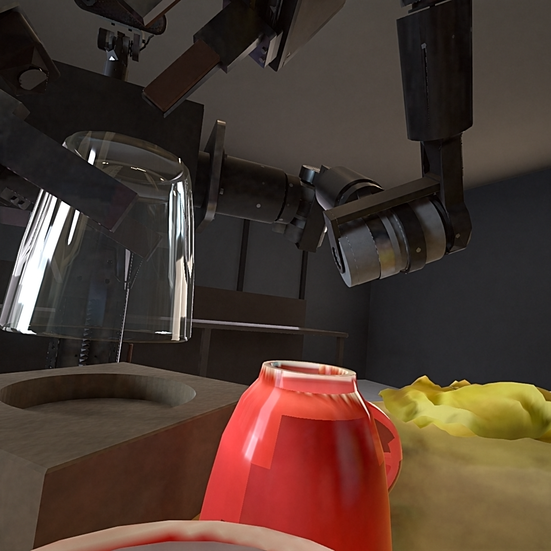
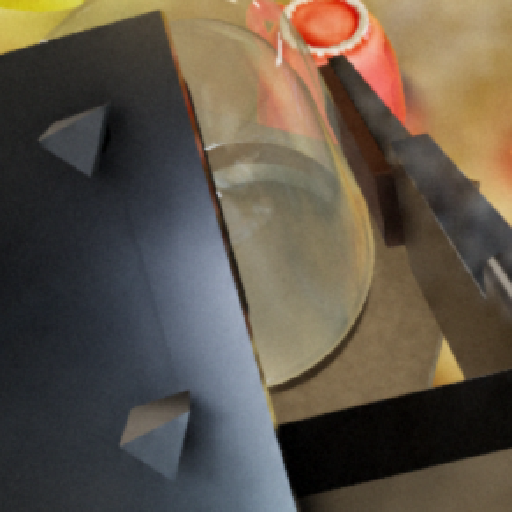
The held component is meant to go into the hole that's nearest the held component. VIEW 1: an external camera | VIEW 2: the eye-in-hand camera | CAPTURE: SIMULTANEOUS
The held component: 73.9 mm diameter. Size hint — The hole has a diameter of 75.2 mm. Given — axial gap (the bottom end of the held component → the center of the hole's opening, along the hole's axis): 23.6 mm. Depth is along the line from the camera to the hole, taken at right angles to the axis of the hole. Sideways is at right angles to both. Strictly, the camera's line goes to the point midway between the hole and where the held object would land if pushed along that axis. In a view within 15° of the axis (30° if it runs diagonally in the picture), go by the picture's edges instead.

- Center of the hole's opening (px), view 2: (248, 266)
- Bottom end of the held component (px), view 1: (103, 333)
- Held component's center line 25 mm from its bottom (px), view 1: (112, 276)
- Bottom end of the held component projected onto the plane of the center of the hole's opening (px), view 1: (95, 389)
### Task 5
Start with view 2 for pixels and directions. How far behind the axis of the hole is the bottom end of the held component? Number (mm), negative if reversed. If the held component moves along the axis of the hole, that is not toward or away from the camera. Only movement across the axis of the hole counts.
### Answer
-4.6
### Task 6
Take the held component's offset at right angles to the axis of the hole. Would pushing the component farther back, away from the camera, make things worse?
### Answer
No
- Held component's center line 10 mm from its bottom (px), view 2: (231, 233)
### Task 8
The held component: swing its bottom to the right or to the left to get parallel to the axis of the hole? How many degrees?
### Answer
1° left
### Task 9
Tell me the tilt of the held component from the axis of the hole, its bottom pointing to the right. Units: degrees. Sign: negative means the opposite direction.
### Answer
+1
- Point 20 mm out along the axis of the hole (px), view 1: (113, 342)
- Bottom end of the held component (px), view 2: (238, 248)
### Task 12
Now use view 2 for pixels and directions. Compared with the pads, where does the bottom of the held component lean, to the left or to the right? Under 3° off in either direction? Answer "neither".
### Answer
neither
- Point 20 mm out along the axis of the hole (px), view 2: (236, 239)
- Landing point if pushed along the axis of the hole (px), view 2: (252, 279)
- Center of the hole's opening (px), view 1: (106, 389)
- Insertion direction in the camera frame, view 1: [-0.09, 0.99, -0.12]
